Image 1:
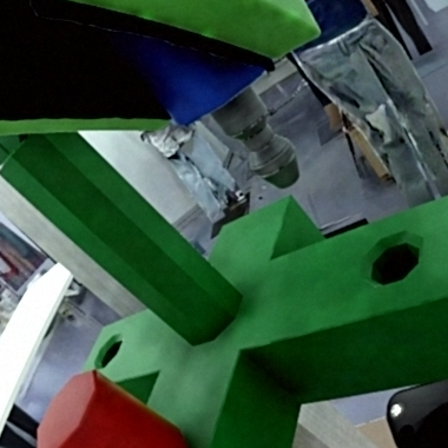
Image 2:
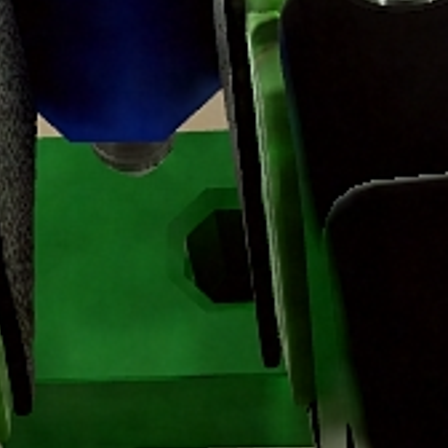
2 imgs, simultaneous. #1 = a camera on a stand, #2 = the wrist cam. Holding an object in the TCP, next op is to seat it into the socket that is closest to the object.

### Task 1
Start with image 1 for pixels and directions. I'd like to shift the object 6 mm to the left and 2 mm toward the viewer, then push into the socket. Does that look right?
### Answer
Not yet. That move goes the wrong way. Tilt the object's top 3 degrees to the left, pivoting on its leading end. Shift the object 6 mm to the right and 2 mm toward the viewer. Then push it straight in.
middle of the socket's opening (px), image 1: [391, 257]
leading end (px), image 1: [290, 182]
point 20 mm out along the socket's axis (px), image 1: [328, 167]
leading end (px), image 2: [136, 156]
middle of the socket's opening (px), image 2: [233, 248]
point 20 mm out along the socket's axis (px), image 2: [214, 150]
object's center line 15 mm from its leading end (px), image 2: [122, 62]
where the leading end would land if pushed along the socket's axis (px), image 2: [163, 258]
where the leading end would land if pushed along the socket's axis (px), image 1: [358, 270]
